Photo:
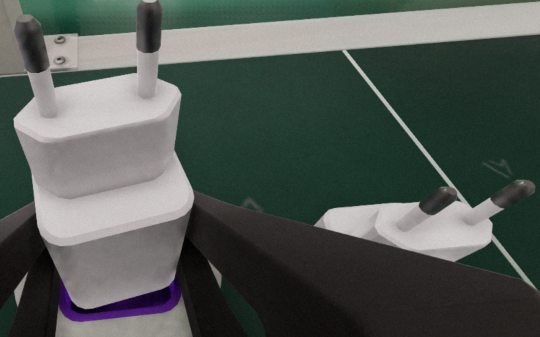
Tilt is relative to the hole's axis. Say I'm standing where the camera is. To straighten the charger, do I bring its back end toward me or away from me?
Toward
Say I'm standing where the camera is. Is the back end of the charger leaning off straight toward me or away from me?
Away
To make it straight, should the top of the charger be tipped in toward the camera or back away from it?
It should be tipped 2 degrees in toward the camera.
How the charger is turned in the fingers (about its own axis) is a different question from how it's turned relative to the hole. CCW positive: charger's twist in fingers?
+10°
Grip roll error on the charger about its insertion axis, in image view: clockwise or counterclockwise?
counterclockwise
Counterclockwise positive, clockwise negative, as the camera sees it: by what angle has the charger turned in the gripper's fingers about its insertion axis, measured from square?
10°
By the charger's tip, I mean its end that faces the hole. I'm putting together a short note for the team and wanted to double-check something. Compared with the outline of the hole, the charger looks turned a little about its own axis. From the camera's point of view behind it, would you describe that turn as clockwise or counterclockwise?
Counterclockwise
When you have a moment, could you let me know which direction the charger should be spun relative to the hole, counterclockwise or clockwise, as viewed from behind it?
Clockwise
